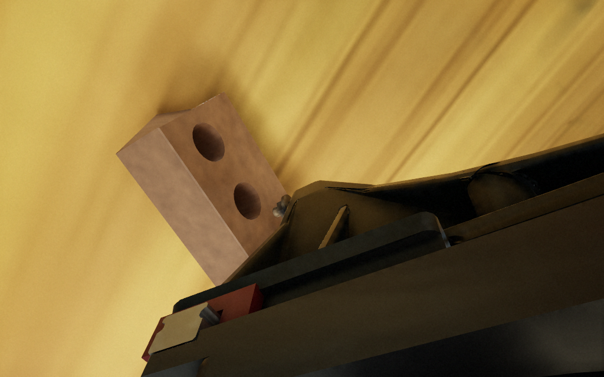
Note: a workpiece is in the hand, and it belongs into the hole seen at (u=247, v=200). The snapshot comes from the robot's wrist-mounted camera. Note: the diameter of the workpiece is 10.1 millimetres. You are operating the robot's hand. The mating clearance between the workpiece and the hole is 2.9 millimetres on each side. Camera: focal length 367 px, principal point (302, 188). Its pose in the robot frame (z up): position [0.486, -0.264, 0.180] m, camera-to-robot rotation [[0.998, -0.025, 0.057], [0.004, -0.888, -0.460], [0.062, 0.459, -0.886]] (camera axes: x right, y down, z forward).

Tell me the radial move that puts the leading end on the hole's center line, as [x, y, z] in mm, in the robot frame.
[-5.8, 8.4, 1.1]
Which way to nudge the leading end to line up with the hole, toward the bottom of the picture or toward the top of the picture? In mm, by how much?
Up, 8.3 mm
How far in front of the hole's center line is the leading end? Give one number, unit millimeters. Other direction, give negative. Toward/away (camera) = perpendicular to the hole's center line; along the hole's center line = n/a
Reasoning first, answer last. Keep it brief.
Leading end at (274, 212), hole at (247, 200)
Gap along the axis ≈ 6.1 mm
Pushed straight in, it lands at (263, 216)
Its miss has a component of 9.1 px away from the viewer
Scale that way ≈ 1.51 px/mm
Offset = 9.1 / 1.51 = 6.0 mm
Answer: -6.0
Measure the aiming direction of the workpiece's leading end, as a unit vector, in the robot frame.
[-0.84, -0.49, -0.21]
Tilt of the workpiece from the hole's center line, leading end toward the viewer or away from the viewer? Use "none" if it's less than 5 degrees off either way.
Toward
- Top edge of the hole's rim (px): (241, 182)
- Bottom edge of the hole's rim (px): (254, 219)
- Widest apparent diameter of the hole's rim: 40 px
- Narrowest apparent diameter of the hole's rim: 25 px
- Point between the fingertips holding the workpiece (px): (329, 185)
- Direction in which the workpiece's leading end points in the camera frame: [-0.86, 0.36, 0.36]
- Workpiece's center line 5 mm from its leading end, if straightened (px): (284, 209)
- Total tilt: 9 degrees
